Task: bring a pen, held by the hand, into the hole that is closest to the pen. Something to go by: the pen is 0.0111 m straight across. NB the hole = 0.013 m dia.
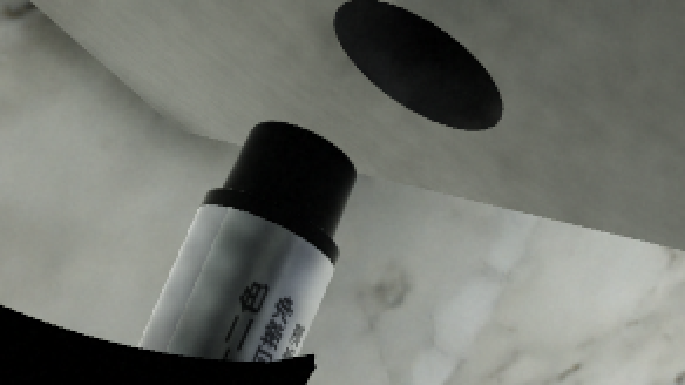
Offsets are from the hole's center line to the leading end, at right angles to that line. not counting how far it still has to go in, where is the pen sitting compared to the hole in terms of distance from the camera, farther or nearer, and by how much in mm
farther, 8.1 mm
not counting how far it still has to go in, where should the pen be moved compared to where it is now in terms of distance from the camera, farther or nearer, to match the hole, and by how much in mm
nearer, 8.1 mm
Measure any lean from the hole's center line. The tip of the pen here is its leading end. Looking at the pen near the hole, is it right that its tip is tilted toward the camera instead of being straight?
No
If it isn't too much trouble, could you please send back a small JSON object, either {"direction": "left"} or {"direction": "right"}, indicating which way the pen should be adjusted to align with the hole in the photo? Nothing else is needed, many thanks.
{"direction": "right"}
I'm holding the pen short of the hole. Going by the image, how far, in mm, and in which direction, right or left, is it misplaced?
3.7 mm, left
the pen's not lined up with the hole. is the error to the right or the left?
to the left
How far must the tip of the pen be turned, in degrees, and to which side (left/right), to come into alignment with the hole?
8 degrees, right
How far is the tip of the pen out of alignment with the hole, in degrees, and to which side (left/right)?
8 degrees, left
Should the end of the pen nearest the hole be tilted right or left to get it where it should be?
right
